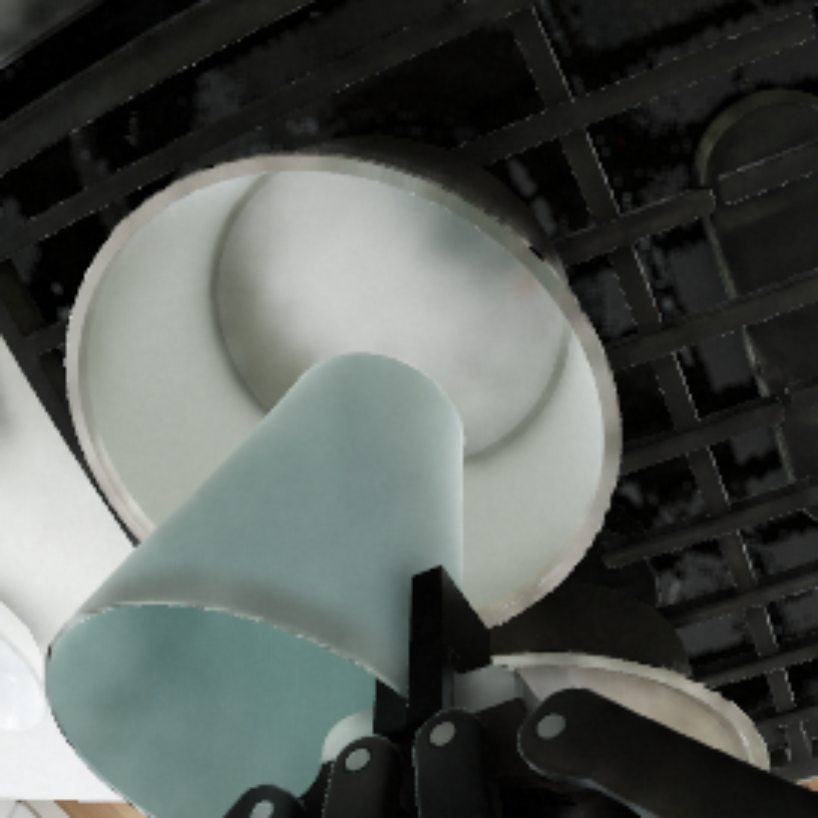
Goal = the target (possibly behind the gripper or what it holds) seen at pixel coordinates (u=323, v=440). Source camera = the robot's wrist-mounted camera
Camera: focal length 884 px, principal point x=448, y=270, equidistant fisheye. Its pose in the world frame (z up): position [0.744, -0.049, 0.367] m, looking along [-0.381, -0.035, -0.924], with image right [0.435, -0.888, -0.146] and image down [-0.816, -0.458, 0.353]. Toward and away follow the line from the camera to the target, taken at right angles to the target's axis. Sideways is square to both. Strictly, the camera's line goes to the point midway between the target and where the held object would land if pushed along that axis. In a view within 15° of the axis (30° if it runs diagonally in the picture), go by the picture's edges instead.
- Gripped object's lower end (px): x=374, y=428
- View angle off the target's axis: 35.9°
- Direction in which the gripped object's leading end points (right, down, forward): [0.14, -0.37, 0.92]
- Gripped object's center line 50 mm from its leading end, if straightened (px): x=333, y=524
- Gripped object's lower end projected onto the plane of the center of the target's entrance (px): x=376, y=423
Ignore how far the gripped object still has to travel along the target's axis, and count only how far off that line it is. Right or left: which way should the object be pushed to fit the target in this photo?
It should be pushed to the left.
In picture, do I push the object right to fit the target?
No
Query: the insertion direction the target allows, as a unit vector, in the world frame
[0.00, 0.00, -1.00]
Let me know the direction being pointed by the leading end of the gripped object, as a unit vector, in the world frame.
[0.01, 0.01, -1.00]
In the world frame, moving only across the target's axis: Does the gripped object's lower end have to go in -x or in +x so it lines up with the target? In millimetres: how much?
-x, 15 mm
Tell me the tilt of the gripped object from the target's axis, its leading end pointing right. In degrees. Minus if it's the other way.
-0.6
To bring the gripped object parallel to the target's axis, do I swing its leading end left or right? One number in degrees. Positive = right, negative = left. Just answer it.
+0.6
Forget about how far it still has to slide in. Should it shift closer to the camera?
No
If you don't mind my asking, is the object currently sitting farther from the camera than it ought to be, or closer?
closer
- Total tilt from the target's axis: 0.8°
